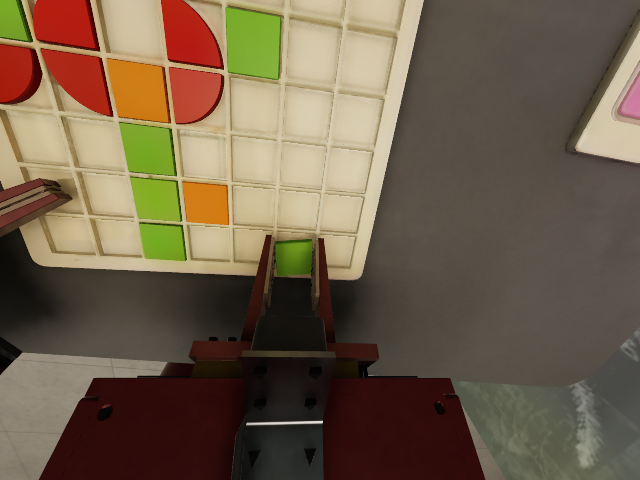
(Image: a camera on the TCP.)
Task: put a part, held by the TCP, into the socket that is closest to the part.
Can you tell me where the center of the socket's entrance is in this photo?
(294, 249)
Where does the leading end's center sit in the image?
(294, 256)
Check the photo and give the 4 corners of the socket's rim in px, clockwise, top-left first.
(276, 230), (316, 234), (311, 267), (274, 264)
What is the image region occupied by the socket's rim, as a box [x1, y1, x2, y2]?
[274, 230, 316, 267]
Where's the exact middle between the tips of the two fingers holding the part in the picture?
(294, 248)
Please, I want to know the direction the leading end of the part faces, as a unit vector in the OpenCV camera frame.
[-0.07, -0.43, 0.90]
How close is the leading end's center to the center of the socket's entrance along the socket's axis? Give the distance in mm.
1 mm
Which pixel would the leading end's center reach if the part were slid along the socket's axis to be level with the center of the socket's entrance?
(294, 256)
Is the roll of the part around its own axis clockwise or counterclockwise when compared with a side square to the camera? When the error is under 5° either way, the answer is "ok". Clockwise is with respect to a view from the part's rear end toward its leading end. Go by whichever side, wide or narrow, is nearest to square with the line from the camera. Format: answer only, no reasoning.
counterclockwise
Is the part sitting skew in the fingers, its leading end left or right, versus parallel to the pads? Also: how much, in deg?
Can't tell exactly from this view: probably between 24° left and 13° right. A closer look or another angle would help.
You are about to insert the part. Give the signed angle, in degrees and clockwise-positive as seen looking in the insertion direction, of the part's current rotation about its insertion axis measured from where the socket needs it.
-9°
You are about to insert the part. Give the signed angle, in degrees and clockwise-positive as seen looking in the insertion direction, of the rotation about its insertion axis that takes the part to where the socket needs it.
+9°
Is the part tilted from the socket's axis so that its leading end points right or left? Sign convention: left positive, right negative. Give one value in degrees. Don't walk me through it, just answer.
0
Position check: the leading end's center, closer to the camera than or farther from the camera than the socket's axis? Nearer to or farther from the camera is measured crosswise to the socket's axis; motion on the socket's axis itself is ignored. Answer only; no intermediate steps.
farther
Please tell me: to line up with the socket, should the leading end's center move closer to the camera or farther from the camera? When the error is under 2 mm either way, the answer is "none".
closer
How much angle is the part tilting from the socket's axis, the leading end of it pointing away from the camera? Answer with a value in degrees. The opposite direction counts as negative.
-1
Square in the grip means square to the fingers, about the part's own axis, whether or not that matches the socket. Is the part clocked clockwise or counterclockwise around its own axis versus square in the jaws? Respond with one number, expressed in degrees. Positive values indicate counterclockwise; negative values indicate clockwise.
+8
